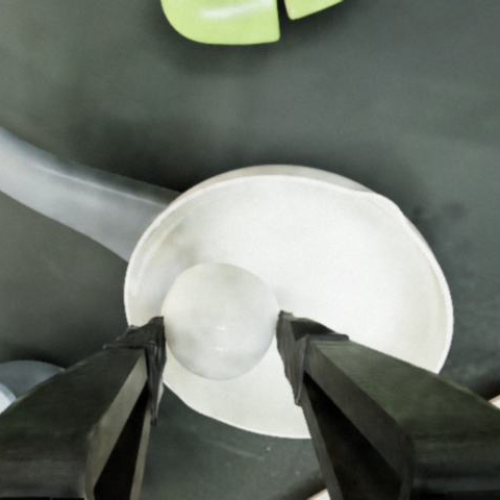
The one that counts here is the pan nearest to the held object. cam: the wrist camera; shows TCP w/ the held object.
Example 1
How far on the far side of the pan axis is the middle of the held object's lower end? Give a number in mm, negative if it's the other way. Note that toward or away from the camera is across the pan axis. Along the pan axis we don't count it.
-10
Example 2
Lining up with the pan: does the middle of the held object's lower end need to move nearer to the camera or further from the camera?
Further
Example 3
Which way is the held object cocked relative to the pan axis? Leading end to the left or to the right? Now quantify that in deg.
Left, 2 degrees
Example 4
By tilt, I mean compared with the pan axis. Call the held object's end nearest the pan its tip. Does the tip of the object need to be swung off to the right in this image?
Yes.
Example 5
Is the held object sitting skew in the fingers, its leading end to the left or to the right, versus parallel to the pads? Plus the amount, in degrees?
Right, 12 degrees
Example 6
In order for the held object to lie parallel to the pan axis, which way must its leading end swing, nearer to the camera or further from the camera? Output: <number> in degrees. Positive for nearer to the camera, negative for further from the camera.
-5
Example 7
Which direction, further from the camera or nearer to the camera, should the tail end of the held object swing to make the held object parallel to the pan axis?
Nearer
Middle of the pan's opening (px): (271, 328)
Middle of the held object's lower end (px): (223, 305)
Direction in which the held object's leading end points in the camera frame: [0.24, -0.56, 0.79]
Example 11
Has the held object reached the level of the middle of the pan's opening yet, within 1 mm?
No
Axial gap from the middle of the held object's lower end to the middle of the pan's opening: 7 mm
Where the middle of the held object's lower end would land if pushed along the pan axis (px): (227, 294)
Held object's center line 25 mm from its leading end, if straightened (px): (206, 354)
